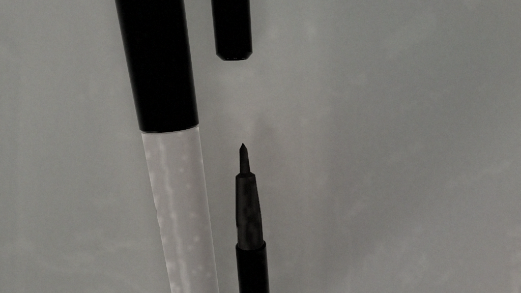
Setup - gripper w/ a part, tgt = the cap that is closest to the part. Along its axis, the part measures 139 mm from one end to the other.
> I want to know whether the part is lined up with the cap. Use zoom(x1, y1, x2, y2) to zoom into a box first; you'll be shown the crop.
zoom(130, 30, 390, 290)
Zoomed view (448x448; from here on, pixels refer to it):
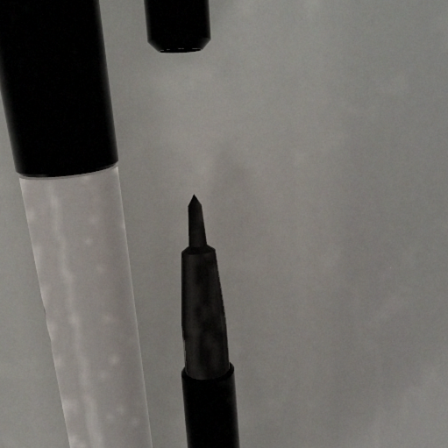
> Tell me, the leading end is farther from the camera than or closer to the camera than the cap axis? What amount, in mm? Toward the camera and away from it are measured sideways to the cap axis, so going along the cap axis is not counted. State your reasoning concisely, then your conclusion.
Leading end at (193, 193), cap at (180, 50)
Gap along the axis ≈ 23.5 mm
Pushed straight in, it lands at (183, 49)
Its miss has a component of 1.1 px closer to the camera
Scale that way ≈ 0.61 px/mm
Offset = 1.1 / 0.61 = 1.8 mm
=> 1.8 mm closer
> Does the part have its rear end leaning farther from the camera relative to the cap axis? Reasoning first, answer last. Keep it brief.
If it were straight, the part would be seen about 104° from end-on
It's seen about 94° from end-on
Its rear end leans 104 - 94 = 10° closer to the camera, so its leading end points farther from the camera
=> no
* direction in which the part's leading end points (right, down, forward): [-0.07, -0.99, -0.09]
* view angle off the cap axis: 85 degrees
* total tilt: 10 degrees
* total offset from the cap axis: 1.9 mm
